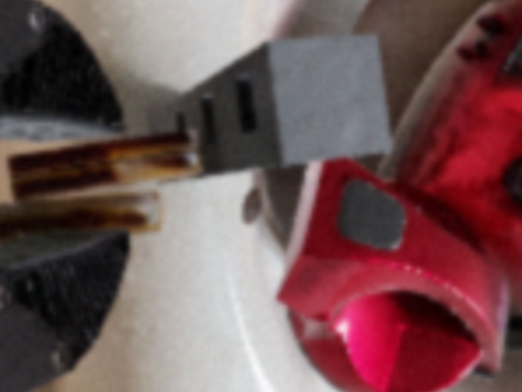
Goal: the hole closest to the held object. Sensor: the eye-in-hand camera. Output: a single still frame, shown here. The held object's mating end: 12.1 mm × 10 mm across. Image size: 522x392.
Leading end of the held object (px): (197, 152)
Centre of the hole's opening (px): (208, 119)
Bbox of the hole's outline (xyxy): [200, 93, 217, 145]
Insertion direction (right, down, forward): [0.89, -0.18, 0.41]
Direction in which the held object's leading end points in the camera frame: [0.90, -0.17, 0.41]
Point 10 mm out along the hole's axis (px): (173, 124)
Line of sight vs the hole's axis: 74.8 degrees
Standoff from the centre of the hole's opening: 0.0025 m
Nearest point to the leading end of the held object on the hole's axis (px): (199, 120)
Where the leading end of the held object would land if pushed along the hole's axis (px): (205, 151)
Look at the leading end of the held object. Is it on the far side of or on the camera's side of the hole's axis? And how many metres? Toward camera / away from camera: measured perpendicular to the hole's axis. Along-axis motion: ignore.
Unclear from this view: somewhere between 0.0060 m to the camera's side and 0.0100 m to the far side. A closer look or another angle would help.
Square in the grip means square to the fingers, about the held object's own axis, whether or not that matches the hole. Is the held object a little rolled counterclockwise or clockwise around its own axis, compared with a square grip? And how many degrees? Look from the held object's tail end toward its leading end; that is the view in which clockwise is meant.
Hard to tell from this view: probably between 24.0 degrees clockwise and 15.0 degrees counterclockwise. A closer look or another angle would help.
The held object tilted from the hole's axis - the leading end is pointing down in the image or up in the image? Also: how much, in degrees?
Down, 0.7 degrees
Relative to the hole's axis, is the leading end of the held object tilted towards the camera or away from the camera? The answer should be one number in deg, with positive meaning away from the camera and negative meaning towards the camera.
-0.6
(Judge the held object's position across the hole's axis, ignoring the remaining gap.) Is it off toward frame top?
No
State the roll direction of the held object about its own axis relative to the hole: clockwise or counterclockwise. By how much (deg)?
Hard to tell from this view: somewhere between 8.0 degrees clockwise and 31.0 degrees counterclockwise. A closer look or another angle would help.
